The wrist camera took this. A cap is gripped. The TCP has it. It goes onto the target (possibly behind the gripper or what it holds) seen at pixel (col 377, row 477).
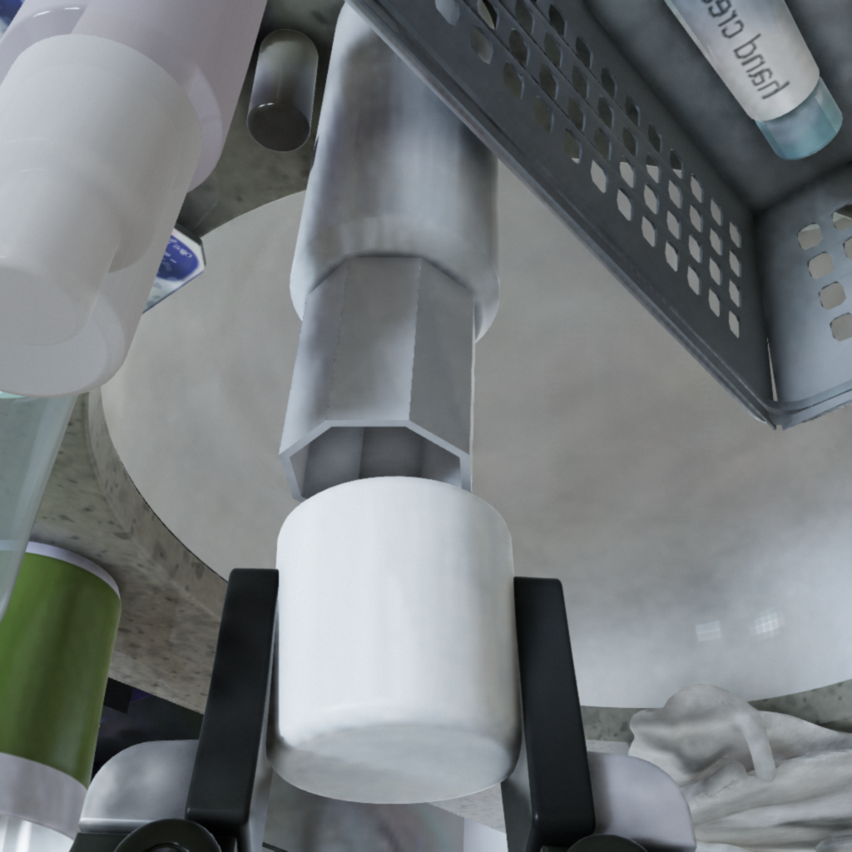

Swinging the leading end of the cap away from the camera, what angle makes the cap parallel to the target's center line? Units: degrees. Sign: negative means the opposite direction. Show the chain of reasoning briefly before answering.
Leading end at (395, 536)
30 mm back along its center line: (393, 735)
If it were straight, that would be at (379, 735)
The difference has a component of 1.3 px towards the camera
At about 2.73 px/mm, that's 1.3 / 2.73 = 0.5 mm
Its rear end leans asin(0.5 / 30) = 1° that way, so its leading end points away from the camera
So: -1
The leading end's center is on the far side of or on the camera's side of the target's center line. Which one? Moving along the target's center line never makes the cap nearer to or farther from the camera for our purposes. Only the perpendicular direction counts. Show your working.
Leading end at (395, 536), target at (377, 477)
Gap along the axis ≈ 4.4 mm
Pushed straight on, it lands at (397, 511)
Its miss has a component of 32.0 px away from the camera
Scale that way ≈ 3.73 px/mm
Offset = 32.0 / 3.73 = 8.6 mm
So: Far side
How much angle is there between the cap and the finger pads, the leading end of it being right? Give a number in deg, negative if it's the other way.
-1
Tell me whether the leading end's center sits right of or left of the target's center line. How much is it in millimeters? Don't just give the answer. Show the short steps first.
Leading end at (395, 536), target at (377, 477)
Gap along the axis ≈ 4.4 mm
Pushed straight on, it lands at (397, 511)
Its miss has a component of 22.4 px right
Scale that way ≈ 6.75 px/mm
Offset = 22.4 / 6.75 = 3.3 mm
So: Right, 3.3 mm
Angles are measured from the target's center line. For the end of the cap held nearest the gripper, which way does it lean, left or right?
right
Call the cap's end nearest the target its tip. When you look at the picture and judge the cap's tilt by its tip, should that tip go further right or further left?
The tip should go further right.
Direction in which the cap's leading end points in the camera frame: [-0.02, -0.78, 0.62]
